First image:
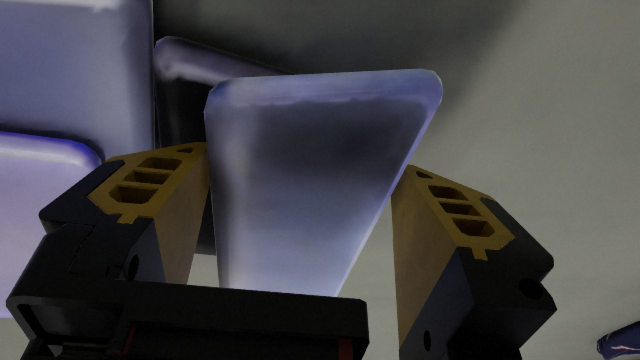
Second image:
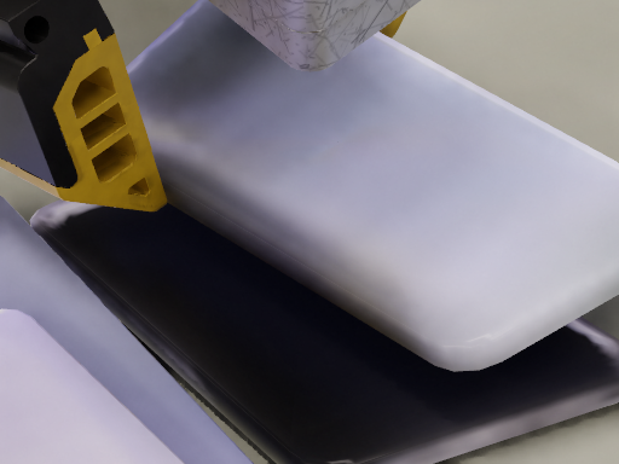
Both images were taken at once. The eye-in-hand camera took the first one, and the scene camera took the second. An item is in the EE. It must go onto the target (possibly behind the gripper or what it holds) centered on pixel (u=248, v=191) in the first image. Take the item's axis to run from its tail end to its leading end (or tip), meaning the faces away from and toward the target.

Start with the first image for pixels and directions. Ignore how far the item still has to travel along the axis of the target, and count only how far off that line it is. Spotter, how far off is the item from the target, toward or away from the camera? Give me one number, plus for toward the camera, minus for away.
+3.8 mm

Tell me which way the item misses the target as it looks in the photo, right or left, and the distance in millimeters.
Right, 16.8 millimeters

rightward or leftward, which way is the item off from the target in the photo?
rightward

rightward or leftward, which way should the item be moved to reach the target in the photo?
leftward

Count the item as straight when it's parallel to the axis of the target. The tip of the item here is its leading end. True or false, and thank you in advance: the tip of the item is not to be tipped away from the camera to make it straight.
True

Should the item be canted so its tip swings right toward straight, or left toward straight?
Left

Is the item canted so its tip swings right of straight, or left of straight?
Right

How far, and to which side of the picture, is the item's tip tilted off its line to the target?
10° to the right
